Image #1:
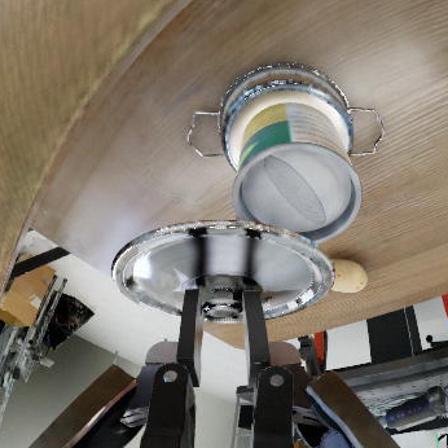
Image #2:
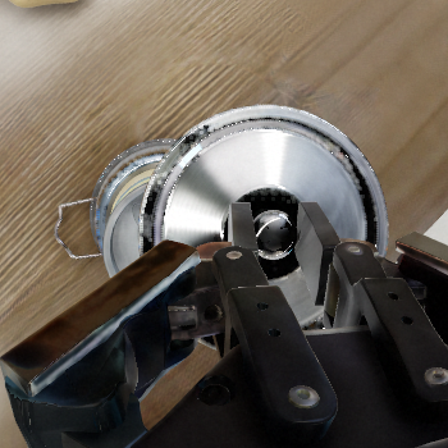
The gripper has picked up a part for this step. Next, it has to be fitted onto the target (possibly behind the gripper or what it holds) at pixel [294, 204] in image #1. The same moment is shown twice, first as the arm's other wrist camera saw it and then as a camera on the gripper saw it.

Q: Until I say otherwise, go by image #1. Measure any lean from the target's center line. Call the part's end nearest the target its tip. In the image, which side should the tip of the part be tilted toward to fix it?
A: Right
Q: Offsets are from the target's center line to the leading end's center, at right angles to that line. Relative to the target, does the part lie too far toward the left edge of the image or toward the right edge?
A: It lies too far toward the left edge.
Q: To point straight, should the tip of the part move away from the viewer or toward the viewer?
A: away
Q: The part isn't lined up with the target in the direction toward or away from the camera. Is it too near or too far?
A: Too far
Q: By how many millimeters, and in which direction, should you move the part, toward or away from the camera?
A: 13.3 mm toward the camera
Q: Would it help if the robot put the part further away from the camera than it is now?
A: No
